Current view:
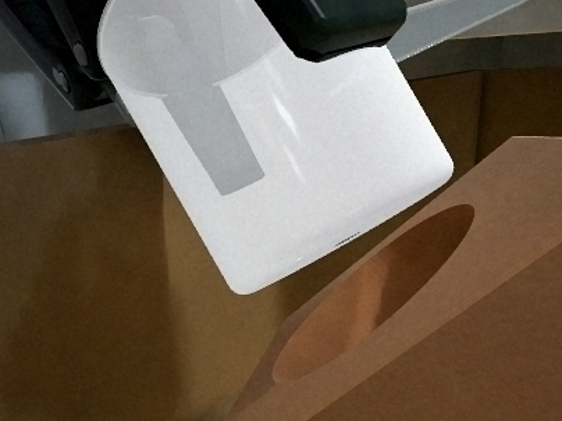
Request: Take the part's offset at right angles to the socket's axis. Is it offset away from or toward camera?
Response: Toward
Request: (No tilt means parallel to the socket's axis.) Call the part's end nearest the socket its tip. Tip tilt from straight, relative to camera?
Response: 8° toward the camera.
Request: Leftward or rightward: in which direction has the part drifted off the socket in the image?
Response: Rightward
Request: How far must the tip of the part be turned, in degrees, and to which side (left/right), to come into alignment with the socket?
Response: 12 degrees, right
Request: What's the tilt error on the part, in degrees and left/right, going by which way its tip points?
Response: 12° left
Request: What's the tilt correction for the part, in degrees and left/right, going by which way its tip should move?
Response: 12° right
